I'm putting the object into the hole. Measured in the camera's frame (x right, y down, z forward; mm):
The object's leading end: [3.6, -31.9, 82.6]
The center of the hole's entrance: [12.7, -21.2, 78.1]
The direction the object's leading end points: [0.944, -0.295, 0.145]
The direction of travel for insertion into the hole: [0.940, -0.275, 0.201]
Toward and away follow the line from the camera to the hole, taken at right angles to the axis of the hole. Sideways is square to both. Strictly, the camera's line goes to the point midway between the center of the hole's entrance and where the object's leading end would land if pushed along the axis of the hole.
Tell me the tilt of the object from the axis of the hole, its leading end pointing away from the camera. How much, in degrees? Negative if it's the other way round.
-2.8
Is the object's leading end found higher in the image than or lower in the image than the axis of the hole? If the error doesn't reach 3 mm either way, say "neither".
Higher
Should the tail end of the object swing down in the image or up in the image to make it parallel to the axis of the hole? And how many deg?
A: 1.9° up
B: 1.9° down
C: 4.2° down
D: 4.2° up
A
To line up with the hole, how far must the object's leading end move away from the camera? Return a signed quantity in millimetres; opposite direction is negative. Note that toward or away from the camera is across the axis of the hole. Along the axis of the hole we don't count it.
-9
